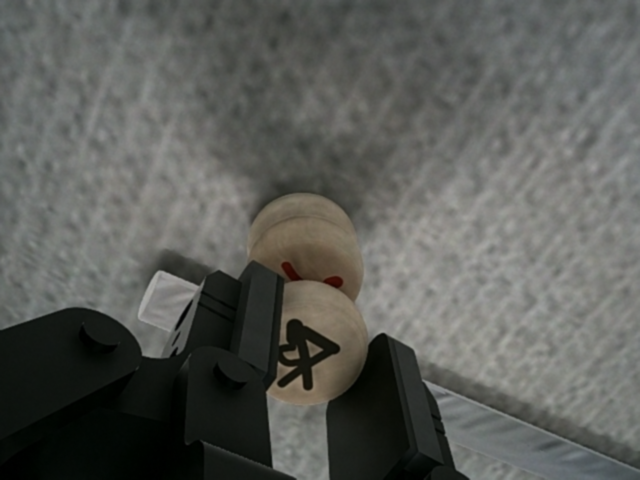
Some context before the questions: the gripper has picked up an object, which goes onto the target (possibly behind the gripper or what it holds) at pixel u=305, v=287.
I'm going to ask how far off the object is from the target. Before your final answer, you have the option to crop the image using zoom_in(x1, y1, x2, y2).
zoom_in(180, 220, 410, 450)
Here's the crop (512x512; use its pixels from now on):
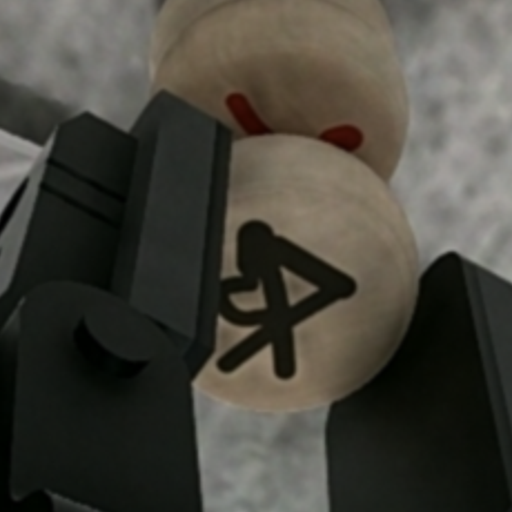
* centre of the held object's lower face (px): [277, 241]
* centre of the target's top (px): [279, 150]
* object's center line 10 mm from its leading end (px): [278, 299]
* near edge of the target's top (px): [277, 48]
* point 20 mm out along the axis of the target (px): [283, 297]
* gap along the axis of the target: 7 mm
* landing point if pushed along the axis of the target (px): [276, 194]

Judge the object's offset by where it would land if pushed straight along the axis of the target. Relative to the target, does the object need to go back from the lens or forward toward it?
Forward toward the lens, 5 mm.

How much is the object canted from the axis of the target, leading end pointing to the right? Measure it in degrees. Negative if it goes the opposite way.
0

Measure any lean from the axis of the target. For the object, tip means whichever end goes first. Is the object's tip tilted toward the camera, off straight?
No.

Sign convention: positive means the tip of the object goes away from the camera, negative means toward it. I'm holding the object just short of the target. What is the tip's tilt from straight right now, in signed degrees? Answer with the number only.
11
